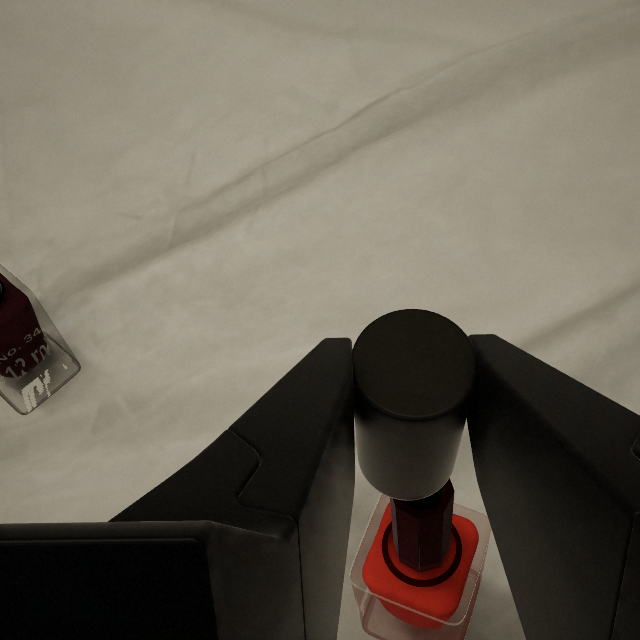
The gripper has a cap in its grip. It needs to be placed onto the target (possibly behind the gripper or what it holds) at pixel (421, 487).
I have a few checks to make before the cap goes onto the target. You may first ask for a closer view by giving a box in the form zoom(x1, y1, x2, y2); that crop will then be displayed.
zoom(200, 200, 560, 560)
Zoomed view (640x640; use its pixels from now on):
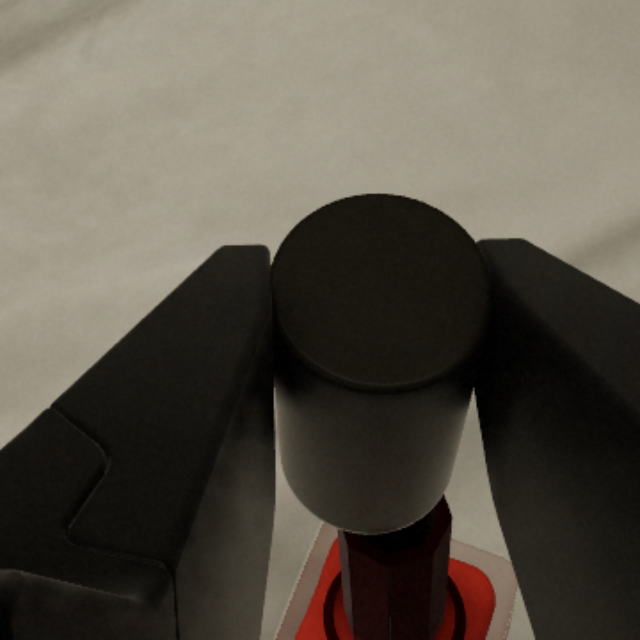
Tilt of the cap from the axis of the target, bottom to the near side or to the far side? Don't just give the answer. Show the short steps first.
If it were straight, the cap would be seen about 27° from end-on
It's seen about 20° from end-on
Its back end leans 27 - 20 = 7° to the near side, so its bottom points to the far side
Final answer: Far side
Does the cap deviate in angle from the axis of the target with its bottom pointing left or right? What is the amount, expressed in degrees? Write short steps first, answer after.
Bottom at [366, 449]
30 mm back along its center line: [377, 313]
If it were straight, that would be at [359, 274]
The difference has a component of 17.1 px right
At about 12.87 px/mm, that's 17.1 / 12.87 = 1.3 mm
Its back end leans asin(1.3 / 30) = 2° that way, so its bottom points left
Final answer: 2 deg left
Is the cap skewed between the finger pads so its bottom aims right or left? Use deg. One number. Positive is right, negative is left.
2
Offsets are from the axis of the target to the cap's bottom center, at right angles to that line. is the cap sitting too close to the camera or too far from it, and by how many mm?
too close to the camera, 2.5 mm
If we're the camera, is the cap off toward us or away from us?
toward us
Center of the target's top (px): [393, 511]
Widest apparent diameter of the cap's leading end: 175 px
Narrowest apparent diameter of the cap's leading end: 163 px
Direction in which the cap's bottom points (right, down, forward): [0.07, 0.51, 0.86]
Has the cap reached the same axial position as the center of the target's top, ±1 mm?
No
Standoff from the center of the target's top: 19.7 mm
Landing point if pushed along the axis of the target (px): [369, 533]
